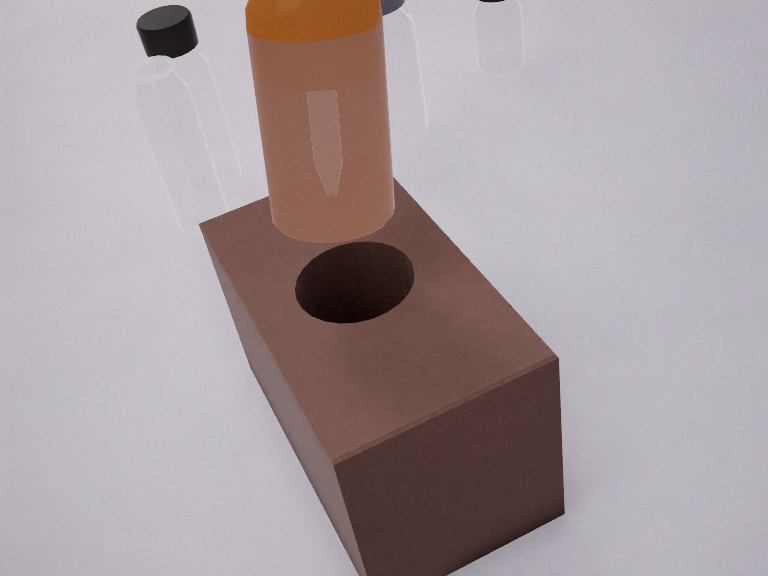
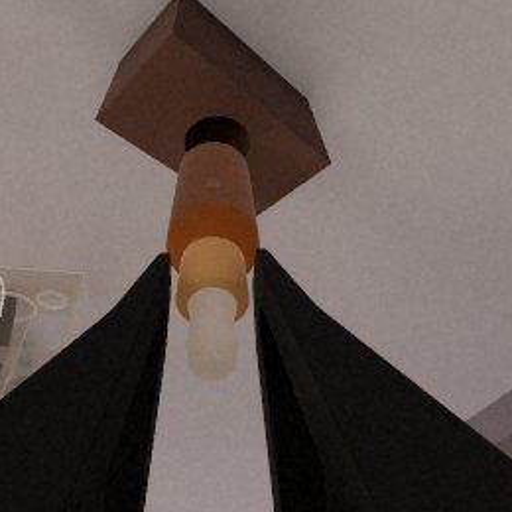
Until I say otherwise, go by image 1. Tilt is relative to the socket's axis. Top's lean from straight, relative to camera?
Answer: 11° away from the camera.
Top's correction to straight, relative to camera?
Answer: 11° toward the camera.
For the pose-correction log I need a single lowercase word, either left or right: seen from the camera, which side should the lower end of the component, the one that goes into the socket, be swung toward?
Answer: right
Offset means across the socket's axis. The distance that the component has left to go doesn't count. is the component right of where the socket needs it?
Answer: no
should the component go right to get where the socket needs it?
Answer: yes
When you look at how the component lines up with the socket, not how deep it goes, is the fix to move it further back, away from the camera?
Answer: No
